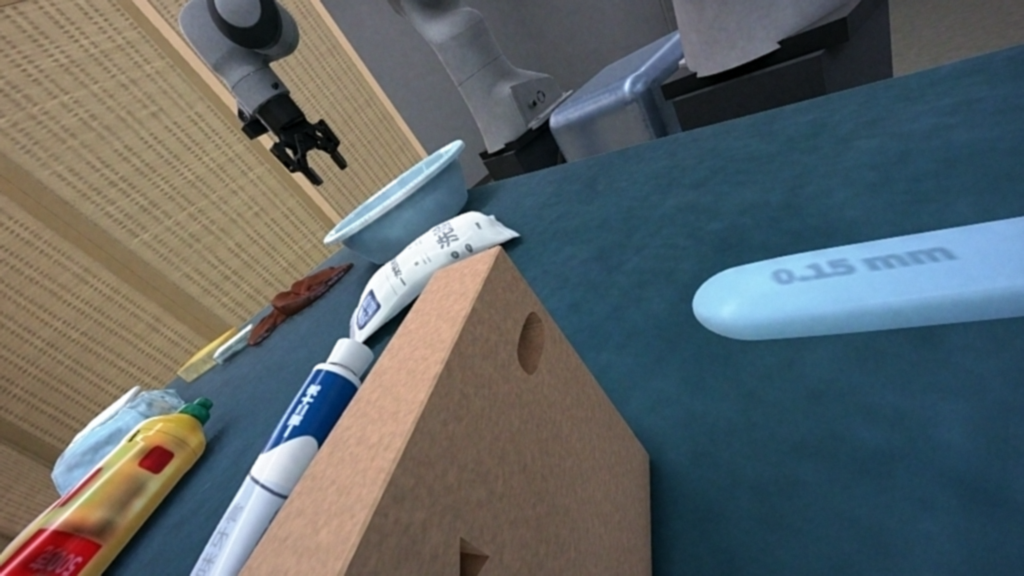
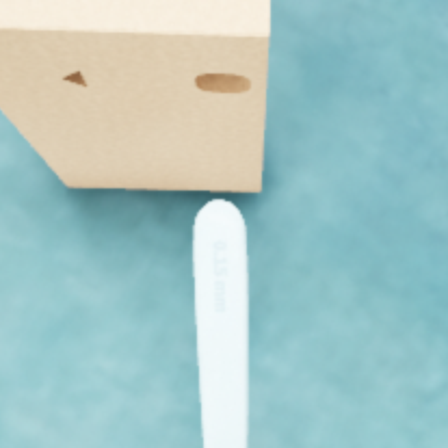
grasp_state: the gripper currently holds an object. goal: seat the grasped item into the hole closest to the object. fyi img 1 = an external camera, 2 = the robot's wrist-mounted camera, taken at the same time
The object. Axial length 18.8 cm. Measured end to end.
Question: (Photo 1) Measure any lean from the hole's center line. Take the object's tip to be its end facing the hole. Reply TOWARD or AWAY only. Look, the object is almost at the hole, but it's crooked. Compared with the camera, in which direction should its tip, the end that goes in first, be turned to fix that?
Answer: AWAY
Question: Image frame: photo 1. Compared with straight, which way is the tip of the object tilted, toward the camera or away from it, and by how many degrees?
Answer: Toward the camera, 7°
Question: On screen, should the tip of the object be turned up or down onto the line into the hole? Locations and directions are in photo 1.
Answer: down
